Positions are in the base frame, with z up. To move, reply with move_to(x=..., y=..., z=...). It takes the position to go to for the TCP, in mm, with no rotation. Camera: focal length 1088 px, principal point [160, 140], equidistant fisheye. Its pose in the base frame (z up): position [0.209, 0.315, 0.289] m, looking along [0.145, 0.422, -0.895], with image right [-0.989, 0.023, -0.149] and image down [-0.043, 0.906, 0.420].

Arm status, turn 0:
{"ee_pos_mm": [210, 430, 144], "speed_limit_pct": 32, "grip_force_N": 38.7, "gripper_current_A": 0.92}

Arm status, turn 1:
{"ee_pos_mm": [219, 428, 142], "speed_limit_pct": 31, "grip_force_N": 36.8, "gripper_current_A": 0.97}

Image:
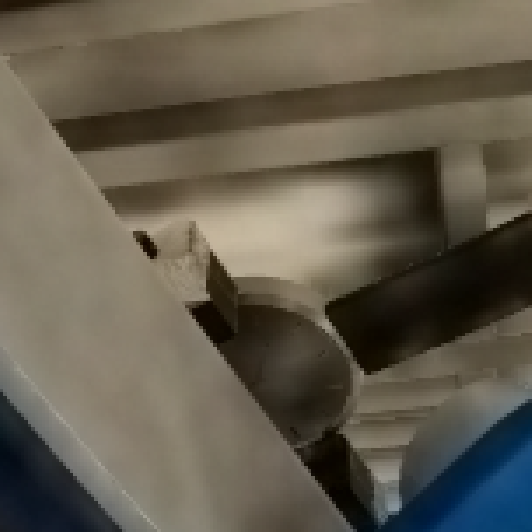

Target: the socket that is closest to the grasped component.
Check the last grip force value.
36.8 N

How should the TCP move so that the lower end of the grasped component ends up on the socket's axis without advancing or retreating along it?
move_to(x=219, y=430, z=142)

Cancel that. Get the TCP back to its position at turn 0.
move_to(x=210, y=430, z=144)
